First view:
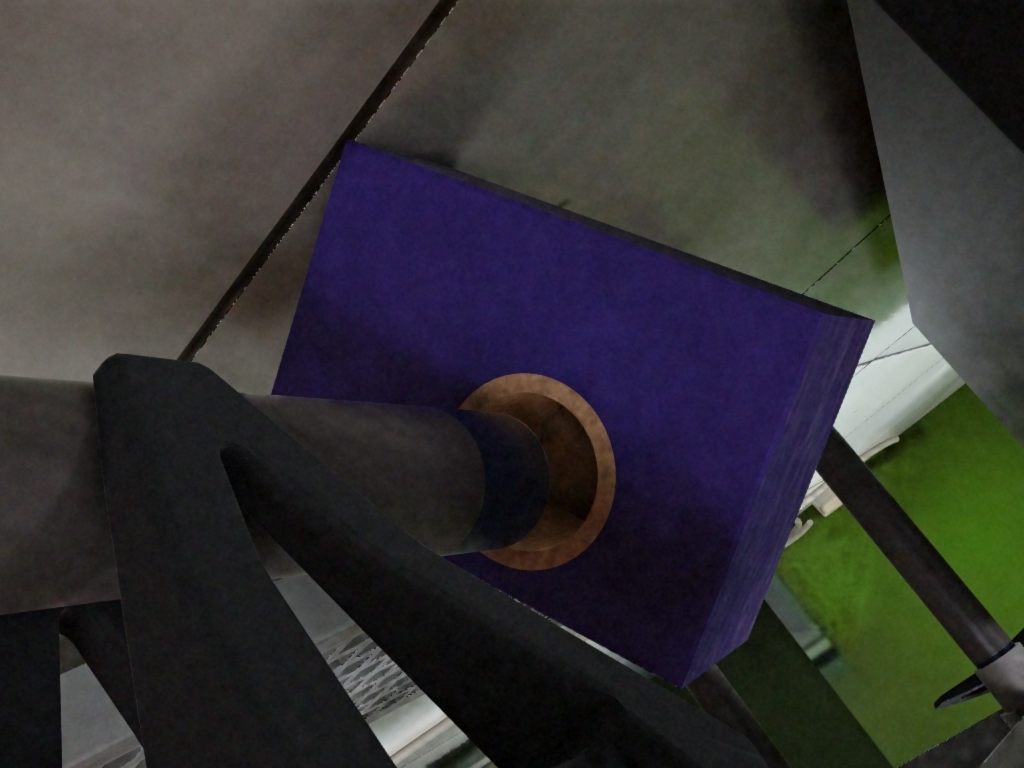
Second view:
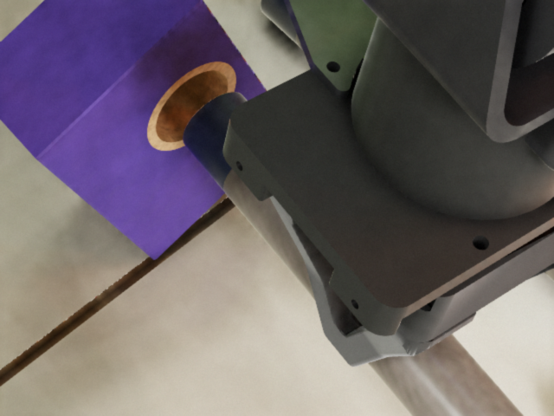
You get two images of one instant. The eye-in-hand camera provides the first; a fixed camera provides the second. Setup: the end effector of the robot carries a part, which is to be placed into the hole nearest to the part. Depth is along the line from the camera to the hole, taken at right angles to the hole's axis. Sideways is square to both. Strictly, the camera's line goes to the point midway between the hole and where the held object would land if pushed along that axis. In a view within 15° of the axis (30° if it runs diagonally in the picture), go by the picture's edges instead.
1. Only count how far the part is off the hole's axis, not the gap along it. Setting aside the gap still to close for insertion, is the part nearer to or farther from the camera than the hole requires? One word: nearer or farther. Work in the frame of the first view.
farther

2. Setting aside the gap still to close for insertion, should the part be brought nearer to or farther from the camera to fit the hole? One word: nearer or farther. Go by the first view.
nearer

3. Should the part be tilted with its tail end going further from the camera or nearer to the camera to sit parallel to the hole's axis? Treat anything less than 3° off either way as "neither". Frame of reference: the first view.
neither
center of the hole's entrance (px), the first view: (524, 471)
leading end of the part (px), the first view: (490, 480)
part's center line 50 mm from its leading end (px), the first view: (306, 485)
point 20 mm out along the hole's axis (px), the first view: (468, 482)
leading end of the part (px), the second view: (213, 119)
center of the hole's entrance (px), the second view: (192, 106)
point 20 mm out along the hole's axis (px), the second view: (231, 146)
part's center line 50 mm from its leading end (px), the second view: (309, 232)
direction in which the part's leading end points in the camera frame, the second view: [-0.60, -0.70, 0.38]
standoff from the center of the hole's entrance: 7.1 mm
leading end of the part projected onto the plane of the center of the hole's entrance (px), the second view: (199, 105)
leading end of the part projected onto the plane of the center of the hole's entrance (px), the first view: (510, 476)

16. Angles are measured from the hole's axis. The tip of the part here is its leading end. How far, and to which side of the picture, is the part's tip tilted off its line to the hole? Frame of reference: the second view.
4° to the right
